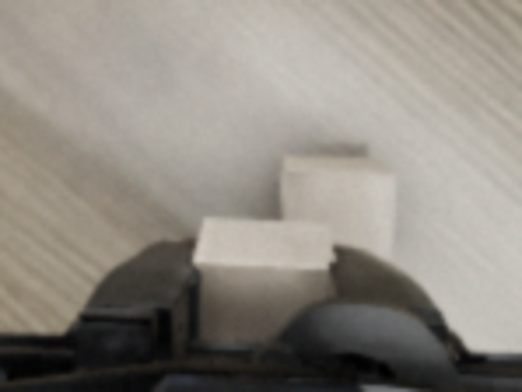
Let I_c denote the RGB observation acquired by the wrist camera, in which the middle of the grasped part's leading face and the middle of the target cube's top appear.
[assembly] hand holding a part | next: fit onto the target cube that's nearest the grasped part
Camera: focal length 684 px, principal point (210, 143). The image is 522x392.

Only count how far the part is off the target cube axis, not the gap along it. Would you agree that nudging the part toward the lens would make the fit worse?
No

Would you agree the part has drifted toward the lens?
No

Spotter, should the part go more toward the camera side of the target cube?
Yes

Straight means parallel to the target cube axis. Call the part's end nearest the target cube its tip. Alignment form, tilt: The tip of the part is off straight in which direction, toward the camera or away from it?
The tip is off straight by 4° toward the camera.

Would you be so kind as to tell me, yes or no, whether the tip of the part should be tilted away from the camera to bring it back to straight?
Yes

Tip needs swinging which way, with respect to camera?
Away from the camera.

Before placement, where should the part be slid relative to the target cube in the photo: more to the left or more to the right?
It should be slid more to the right.
